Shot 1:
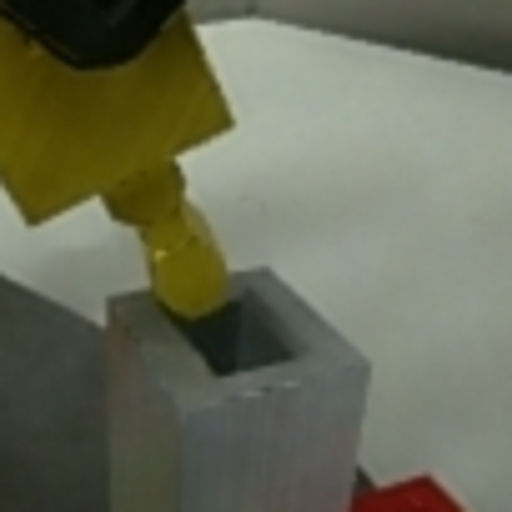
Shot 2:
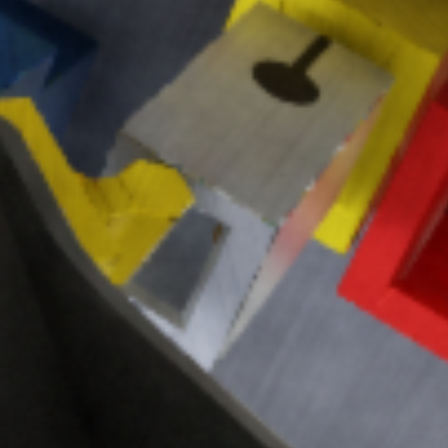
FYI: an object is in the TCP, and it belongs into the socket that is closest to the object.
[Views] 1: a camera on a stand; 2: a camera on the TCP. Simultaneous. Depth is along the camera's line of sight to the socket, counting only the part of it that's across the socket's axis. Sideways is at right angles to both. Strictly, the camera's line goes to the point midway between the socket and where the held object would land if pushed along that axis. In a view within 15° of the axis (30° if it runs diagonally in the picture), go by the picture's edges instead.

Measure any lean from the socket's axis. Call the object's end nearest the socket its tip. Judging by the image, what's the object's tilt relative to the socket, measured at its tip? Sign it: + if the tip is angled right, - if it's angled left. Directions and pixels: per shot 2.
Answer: 26°
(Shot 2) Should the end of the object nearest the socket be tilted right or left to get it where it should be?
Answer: left
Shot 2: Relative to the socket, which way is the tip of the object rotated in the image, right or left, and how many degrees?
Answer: Right, 26 degrees
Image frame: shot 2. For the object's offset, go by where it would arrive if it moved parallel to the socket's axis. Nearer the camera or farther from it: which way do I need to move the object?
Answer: Farther from it.
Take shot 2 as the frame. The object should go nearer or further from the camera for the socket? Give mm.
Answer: Further, 5.1 mm.
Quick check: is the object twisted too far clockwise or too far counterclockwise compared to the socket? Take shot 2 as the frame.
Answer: clockwise
